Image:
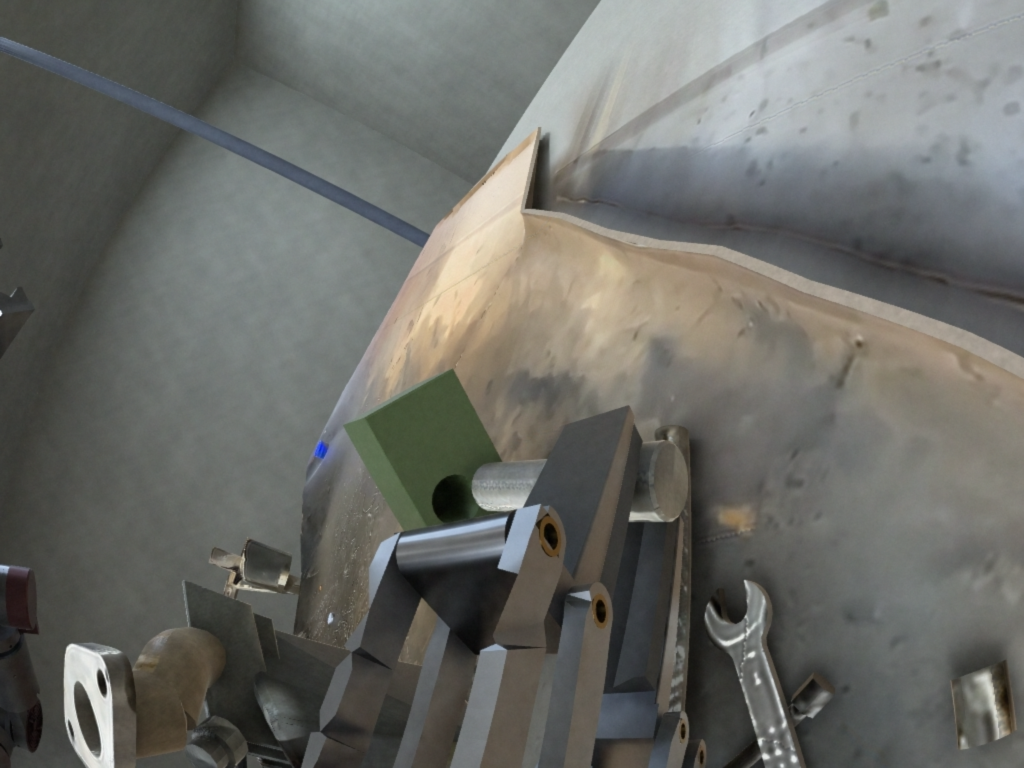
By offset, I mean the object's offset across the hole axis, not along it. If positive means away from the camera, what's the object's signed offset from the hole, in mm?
+10.8 mm

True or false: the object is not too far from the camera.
False

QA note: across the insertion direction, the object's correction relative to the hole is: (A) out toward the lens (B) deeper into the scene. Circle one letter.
A

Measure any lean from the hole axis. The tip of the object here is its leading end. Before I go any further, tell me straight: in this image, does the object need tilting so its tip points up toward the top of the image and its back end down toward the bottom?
Yes

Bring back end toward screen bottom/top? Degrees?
Toward screen bottom, 5°

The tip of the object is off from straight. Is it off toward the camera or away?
toward

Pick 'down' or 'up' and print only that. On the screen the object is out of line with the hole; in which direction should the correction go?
down

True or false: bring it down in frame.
True
